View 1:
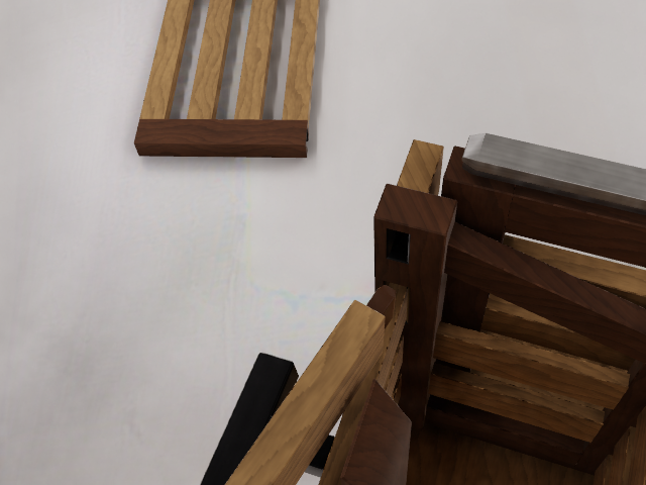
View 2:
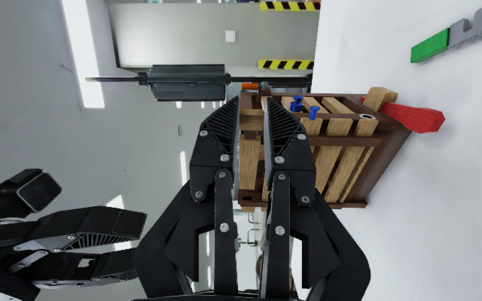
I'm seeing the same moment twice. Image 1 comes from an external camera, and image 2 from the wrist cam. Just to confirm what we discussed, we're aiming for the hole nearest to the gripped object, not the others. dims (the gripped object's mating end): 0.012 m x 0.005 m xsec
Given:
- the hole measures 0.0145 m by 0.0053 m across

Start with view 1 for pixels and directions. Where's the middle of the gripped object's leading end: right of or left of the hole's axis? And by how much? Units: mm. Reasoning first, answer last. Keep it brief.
Leading end at [389, 296], hole at [397, 246]
Gap along the axis ≈ 16.5 mm
Pushed straight in, it lands at [407, 245]
Its miss has a component of 8.6 px right
Scale that way ≈ 3.65 px/mm
Offset = 8.6 / 3.65 = 2.4 mm
So: 2.4 mm right
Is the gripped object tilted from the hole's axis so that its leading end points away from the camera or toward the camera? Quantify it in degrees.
2° toward
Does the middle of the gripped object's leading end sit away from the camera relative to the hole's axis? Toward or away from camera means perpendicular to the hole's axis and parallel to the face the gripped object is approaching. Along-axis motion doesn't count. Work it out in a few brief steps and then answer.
View 1: leading end at [389, 296], hole at [397, 246]
View 2: leading end at [246, 189], hole at [247, 198]
Let g be the gap along the axis, d the offset away from view 1's camera, and s the offset to the right in view 1
s ≈ 2.4 mm
In view 1 it looks 13.0 mm out along the axis: 0.86 g + 0.51 d = 13.0
In view 2 it looks -2.0 mm across the axis (right is positive): 0.99 d + 0.11 s = -2.0
Solving: g = 16.5 mm, d = -2.3 mm
So: no
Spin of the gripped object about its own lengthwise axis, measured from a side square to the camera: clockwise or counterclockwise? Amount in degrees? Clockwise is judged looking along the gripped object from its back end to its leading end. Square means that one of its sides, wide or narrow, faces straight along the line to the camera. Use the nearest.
13° counterclockwise
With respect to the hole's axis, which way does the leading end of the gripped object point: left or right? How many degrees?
14° right
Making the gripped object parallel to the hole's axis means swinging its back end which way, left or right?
right
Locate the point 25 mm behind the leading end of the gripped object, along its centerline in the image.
[338, 371]
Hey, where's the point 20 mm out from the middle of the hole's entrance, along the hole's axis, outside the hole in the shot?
[376, 308]
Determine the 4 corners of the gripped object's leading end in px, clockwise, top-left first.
[383, 282], [397, 290], [396, 310], [382, 302]
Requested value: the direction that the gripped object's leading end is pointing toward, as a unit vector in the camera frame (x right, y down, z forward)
[0.55, -0.73, 0.42]
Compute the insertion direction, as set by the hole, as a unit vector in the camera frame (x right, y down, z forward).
[0.33, -0.81, 0.49]
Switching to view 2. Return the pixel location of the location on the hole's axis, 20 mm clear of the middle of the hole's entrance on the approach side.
[248, 189]
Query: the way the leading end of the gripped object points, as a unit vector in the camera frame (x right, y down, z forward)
[0.00, 0.66, 0.76]
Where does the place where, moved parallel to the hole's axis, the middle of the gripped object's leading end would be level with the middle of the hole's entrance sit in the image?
[246, 197]
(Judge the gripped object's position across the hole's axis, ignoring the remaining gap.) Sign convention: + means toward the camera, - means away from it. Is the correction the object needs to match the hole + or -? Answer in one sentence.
The correction is +.
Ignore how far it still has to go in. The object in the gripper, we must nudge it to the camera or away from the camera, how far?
To the camera, 2.6 mm.
